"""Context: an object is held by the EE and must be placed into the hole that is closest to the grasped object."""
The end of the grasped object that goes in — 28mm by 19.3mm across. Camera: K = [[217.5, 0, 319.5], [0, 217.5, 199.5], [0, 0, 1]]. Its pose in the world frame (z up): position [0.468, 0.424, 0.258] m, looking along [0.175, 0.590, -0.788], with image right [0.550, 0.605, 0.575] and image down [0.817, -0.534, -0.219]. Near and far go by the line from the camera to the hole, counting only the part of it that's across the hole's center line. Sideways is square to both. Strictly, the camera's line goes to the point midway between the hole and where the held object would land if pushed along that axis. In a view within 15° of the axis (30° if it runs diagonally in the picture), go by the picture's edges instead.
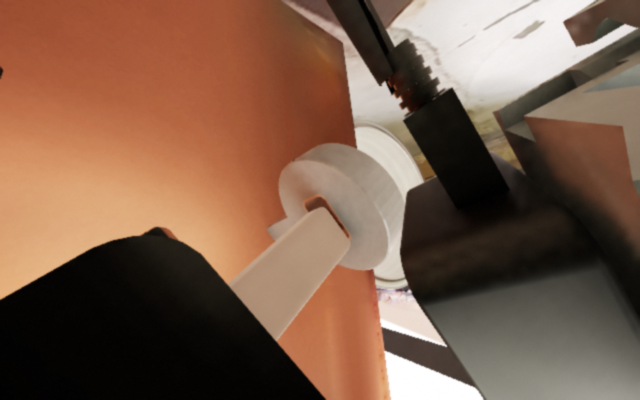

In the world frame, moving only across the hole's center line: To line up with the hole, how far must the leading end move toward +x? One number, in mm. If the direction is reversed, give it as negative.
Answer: -4
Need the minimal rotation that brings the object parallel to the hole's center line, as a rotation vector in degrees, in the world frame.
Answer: [1, 0, 0]
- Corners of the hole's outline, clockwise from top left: [302, 203], [321, 194], [351, 238], [329, 241]
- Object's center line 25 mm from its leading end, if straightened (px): [302, 256]
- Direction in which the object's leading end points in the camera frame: [0.60, -0.53, 0.60]
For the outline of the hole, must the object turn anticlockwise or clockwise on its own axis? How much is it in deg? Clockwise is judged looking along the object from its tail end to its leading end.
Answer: 2.3 degrees clockwise
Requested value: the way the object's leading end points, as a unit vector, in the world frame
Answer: [0.00, 1.00, -0.02]
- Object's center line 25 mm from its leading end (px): [302, 256]
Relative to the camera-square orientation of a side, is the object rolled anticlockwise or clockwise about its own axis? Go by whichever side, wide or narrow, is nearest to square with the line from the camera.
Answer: Clockwise
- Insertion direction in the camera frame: [0.61, -0.53, 0.59]
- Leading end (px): [330, 226]
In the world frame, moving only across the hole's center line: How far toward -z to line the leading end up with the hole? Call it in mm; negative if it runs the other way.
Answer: 4
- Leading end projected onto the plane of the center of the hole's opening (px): [332, 224]
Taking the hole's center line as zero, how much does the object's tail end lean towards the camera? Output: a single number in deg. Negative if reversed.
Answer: 0.9
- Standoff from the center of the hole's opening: 2 mm
